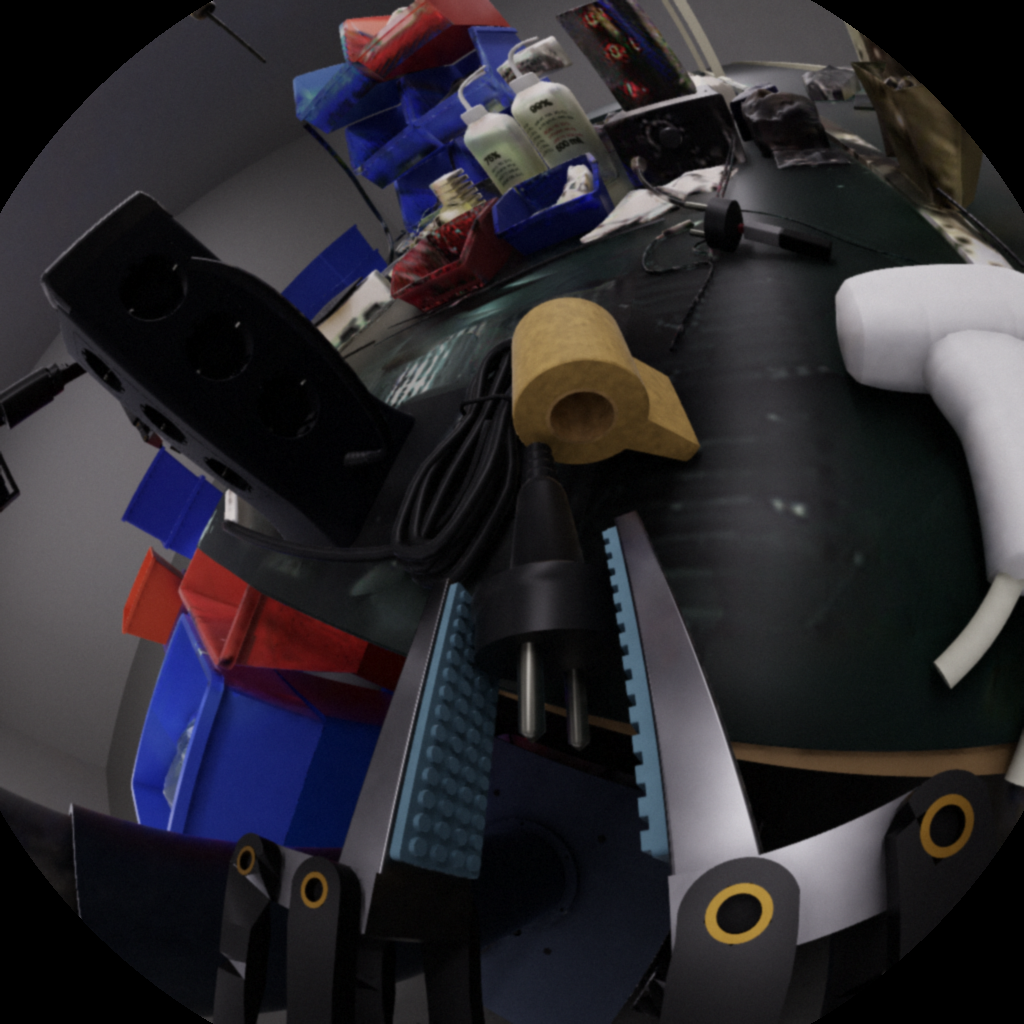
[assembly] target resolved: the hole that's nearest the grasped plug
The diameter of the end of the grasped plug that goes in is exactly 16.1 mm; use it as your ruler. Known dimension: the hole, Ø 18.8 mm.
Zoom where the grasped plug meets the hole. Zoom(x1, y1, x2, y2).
zoom(340, 360, 650, 670)
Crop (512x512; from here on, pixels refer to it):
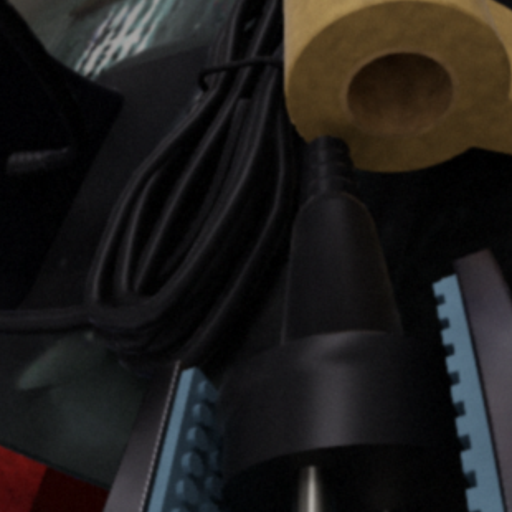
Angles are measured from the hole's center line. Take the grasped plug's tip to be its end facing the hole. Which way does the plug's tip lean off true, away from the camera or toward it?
Away
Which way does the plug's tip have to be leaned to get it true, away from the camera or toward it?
Toward
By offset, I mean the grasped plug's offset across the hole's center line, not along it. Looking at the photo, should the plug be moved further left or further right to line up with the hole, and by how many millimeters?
Further right, 14 mm
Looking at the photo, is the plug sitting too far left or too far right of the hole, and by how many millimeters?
Too far left, 14 mm
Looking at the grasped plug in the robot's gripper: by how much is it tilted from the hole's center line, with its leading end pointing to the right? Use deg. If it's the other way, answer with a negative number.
-1
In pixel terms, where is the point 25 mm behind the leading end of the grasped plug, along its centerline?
x=334, y=248
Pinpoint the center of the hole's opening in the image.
x=400, y=95
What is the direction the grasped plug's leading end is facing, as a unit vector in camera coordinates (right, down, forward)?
[-0.01, -0.76, 0.65]
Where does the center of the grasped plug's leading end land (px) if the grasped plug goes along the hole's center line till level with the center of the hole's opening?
x=325, y=132
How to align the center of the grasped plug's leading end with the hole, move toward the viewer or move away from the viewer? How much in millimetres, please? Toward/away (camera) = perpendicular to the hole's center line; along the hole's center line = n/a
7 mm toward
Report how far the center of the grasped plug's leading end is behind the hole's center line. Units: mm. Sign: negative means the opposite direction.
7
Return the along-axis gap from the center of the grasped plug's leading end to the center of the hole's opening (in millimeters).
3
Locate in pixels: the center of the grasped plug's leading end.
x=325, y=143
